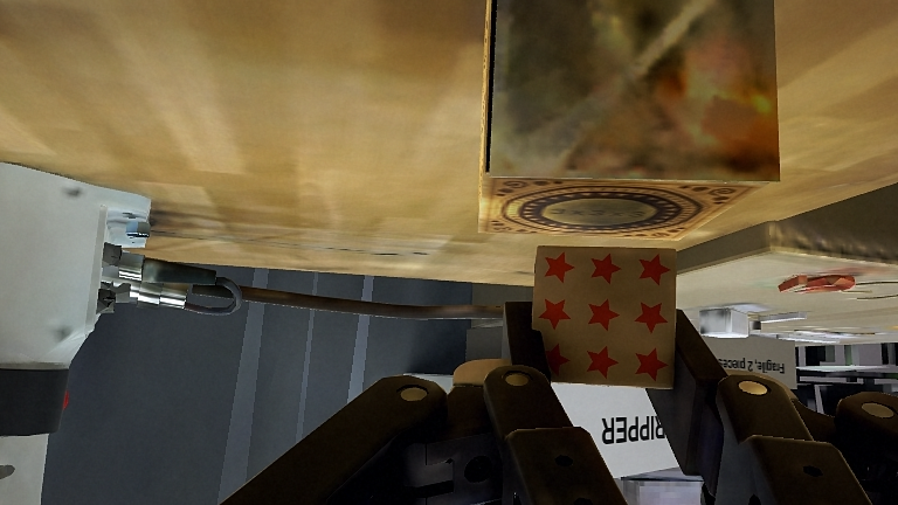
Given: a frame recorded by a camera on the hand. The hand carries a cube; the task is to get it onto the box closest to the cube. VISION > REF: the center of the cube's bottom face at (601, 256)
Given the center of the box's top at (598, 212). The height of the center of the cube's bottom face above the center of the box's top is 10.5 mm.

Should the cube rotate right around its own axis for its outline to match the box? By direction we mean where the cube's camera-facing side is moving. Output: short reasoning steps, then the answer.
Across its leading end, its midline runs from (538, 254) to (667, 257)
Matched to the box, that would run from (538, 253) to (665, 259)
So it's rolled about 9° left
Answer: Yes

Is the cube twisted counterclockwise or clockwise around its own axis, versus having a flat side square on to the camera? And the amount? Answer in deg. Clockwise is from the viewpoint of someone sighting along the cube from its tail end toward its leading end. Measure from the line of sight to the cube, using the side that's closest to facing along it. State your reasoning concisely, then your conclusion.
Across its leading end, its midline runs from (538, 254) to (667, 257)
Square to the camera, that would run from (538, 255) to (667, 257)
So it's rolled about 2° clockwise
Answer: Clockwise, 2°

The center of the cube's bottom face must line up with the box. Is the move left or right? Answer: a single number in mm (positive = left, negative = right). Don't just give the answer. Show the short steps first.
Leading end at (601, 256), box at (598, 212)
Gap along the axis ≈ 10.5 mm
Pushed straight on, it lands at (602, 213)
Its miss has a component of 4.0 px right
Scale that way ≈ 4.24 px/mm
Offset = 4.0 / 4.24 = 0.9 mm
Answer: 0.9

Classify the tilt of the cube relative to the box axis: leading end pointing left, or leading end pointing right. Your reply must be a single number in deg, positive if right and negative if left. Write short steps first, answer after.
Leading end at (601, 256)
30 mm back along its center line: (599, 383)
If it were straight, that would be at (601, 383)
The difference has a component of 1.9 px left
At about 4.42 px/mm, that's 1.9 / 4.42 = 0.4 mm
Its tail end leans asin(0.4 / 30) = 1° that way, so its leading end points right
Answer: 1

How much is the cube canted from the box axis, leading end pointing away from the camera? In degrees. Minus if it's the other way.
-1

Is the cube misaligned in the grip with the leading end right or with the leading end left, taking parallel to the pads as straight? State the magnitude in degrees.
Right, 1°

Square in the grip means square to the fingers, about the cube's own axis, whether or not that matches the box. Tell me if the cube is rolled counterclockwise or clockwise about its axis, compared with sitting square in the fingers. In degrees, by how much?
Counterclockwise, 8°

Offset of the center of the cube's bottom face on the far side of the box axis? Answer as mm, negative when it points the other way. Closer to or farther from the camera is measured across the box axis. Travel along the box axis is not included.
0.9

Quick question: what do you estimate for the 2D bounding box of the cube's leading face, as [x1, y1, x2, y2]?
[535, 243, 677, 267]

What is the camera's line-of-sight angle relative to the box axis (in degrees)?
76°

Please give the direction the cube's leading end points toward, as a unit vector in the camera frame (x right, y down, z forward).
[0.05, -0.99, 0.16]

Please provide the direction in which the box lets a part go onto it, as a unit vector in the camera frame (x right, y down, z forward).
[0.04, -0.98, 0.18]

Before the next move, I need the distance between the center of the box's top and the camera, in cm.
16.9 cm
